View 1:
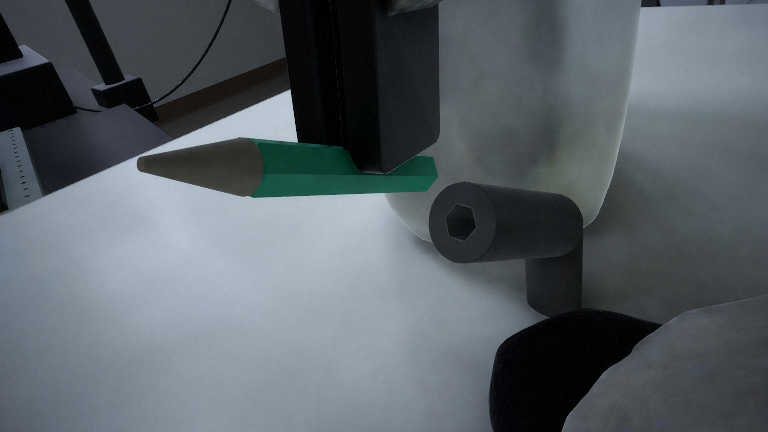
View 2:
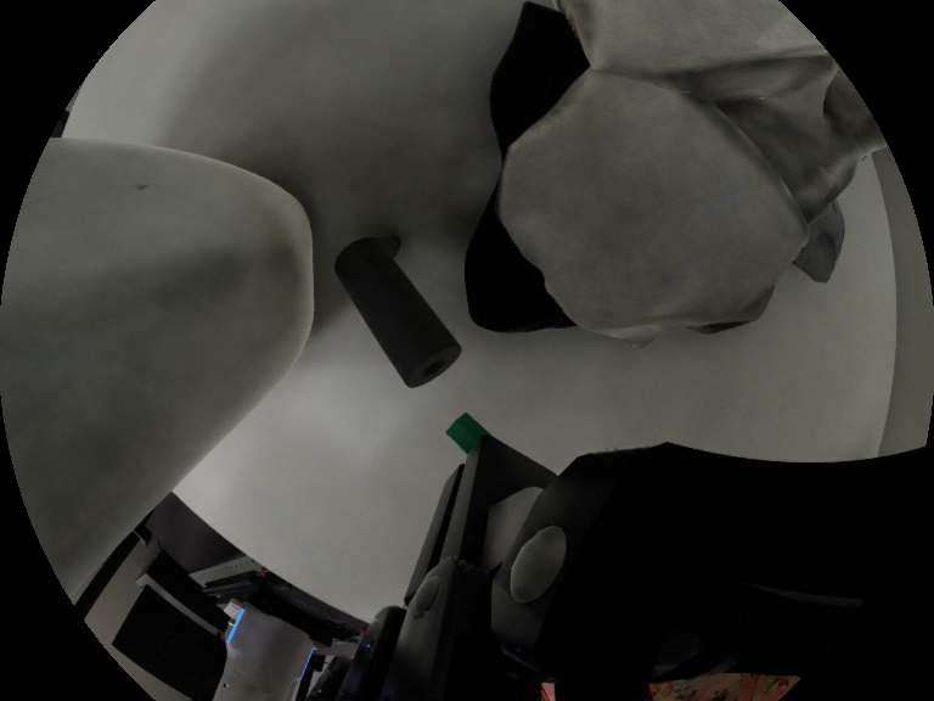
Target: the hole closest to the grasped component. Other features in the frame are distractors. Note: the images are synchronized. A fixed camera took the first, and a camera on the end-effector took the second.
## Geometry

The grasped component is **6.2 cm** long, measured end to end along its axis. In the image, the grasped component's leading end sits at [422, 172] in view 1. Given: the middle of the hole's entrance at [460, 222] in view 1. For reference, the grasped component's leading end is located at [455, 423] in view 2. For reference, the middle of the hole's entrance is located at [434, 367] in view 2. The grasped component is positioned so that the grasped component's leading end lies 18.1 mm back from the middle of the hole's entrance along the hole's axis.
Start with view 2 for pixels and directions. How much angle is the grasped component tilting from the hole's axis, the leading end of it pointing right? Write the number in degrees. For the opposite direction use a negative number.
-11
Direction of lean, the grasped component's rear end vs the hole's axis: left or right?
Right
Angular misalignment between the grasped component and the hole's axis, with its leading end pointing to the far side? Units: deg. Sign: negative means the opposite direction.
2
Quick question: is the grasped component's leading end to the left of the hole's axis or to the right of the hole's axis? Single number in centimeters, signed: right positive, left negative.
-0.4
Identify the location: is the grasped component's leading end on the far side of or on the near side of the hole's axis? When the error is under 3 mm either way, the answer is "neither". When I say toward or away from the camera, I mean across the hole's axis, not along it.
Near side
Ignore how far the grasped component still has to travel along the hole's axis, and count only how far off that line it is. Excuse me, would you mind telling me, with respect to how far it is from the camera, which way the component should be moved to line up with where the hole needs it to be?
Farther from the camera
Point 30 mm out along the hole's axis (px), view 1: [372, 220]
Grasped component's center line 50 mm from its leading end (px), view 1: [230, 166]
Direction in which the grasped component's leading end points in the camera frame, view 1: [0.55, -0.06, 0.83]
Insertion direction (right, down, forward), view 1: [0.69, 0.02, 0.73]
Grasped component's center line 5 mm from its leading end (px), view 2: [470, 437]
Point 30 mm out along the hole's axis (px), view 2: [496, 451]
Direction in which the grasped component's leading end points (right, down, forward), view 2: [-0.73, -0.63, 0.29]
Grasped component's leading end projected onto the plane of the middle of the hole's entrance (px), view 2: [416, 367]
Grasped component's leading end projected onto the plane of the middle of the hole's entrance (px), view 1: [470, 179]
